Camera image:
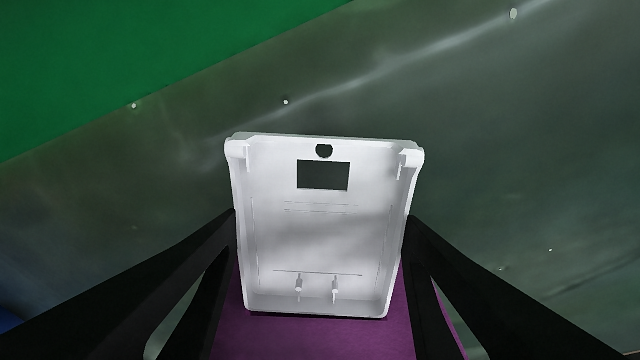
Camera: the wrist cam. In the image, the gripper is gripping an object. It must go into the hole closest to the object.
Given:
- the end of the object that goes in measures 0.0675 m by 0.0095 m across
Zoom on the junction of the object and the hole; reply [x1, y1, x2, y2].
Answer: [170, 70, 460, 360]
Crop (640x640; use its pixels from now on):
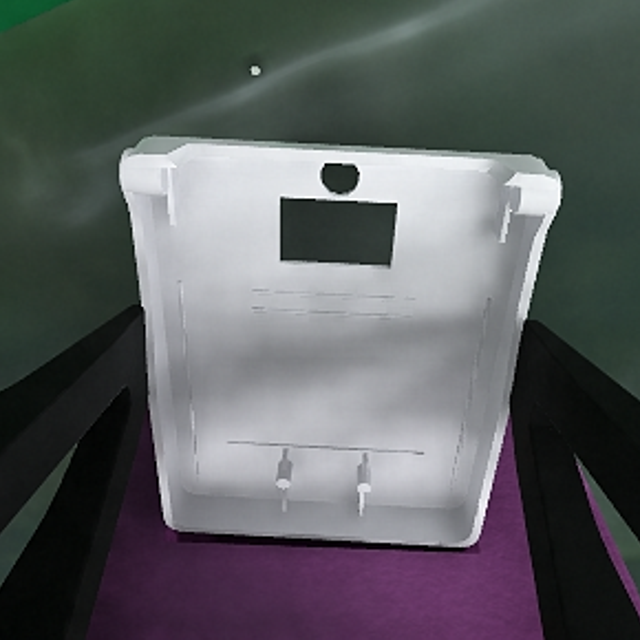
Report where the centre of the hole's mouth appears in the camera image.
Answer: (323, 527)
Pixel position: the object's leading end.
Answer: (321, 521)
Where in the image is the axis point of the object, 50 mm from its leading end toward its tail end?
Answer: (331, 343)
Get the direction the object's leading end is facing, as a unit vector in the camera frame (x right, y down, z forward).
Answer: [-0.04, 0.87, 0.49]
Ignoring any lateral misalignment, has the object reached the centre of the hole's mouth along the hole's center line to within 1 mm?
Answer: Yes
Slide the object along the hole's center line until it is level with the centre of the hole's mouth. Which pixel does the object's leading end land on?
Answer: (321, 524)
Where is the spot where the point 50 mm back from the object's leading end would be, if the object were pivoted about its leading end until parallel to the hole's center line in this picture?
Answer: (332, 332)
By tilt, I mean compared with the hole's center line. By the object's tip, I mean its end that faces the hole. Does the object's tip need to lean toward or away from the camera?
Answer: It needs to lean toward the camera.
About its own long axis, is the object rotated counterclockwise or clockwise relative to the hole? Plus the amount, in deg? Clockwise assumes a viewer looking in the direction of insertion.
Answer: Clockwise, 1°
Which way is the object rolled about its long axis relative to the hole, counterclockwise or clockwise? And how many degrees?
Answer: Clockwise, 1°
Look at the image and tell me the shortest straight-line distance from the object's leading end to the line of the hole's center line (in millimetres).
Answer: 0.9 mm
